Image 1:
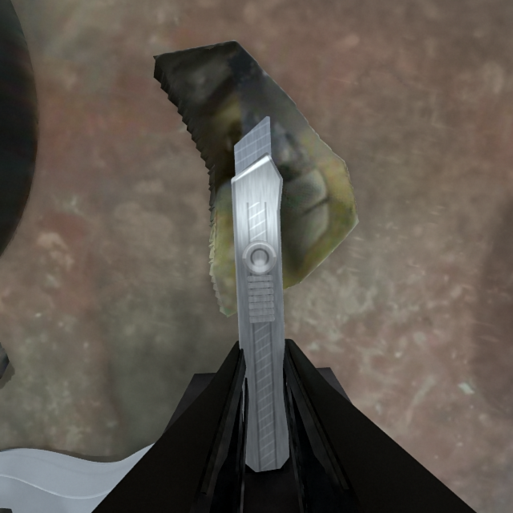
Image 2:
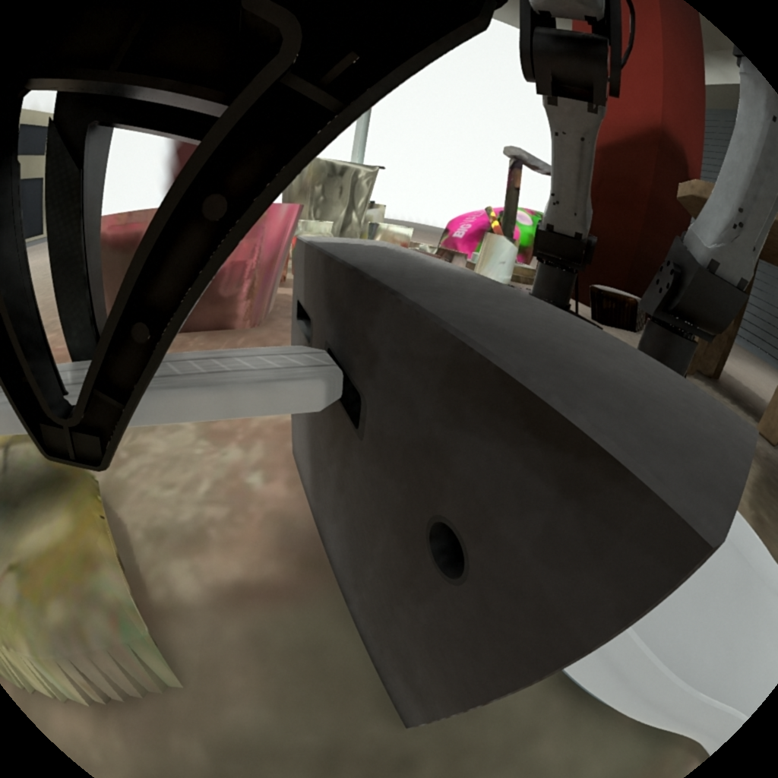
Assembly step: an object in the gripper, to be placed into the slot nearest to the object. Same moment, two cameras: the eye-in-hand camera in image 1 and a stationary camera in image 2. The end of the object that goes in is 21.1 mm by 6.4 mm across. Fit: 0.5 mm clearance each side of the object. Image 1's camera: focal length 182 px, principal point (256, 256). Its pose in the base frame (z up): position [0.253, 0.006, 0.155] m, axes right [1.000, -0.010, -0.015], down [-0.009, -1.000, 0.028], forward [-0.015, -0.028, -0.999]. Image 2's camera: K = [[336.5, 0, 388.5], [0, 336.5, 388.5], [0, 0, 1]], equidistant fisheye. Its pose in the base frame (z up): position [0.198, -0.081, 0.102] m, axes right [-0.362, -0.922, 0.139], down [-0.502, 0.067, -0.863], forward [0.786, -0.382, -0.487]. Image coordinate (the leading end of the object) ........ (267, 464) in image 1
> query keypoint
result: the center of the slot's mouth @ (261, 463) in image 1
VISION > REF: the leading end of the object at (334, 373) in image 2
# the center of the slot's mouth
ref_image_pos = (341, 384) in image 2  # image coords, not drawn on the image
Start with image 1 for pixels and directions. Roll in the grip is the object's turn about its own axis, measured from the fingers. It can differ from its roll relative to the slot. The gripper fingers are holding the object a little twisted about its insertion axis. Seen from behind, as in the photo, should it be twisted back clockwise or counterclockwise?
Clockwise

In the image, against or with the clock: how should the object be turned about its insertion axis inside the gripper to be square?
with the clock

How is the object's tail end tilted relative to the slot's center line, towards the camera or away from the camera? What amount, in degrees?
Towards, 1°

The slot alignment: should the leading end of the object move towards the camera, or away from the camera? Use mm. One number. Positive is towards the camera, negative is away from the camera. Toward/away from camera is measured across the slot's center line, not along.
-1

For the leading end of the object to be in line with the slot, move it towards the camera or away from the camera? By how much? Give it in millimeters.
Away, 1 mm

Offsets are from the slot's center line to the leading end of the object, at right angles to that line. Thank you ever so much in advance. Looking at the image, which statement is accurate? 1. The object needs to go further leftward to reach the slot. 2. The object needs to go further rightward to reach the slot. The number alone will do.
1

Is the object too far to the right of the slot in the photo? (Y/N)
Y

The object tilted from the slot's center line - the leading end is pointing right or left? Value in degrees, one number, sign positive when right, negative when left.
-1

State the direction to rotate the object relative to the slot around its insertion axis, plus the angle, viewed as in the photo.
clockwise, 6°

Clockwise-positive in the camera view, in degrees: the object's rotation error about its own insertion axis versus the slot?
-6°
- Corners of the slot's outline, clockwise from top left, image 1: (239, 455), (282, 453), (284, 471), (237, 473)
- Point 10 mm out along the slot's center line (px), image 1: (260, 443)
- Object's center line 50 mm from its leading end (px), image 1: (263, 363)
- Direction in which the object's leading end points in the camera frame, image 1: [0.04, 1.00, 0.04]
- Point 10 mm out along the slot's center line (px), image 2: (290, 389)
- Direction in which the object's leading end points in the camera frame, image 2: [0.91, -0.07, 0.41]
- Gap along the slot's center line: 1 mm
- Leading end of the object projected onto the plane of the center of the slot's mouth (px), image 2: (337, 373)
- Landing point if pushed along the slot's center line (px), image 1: (267, 465)

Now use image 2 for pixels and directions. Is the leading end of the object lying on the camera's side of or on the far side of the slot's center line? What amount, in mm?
Far side, 2 mm

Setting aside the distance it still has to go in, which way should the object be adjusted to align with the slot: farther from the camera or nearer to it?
Nearer

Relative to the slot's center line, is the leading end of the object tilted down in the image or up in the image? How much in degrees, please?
Down, 1°
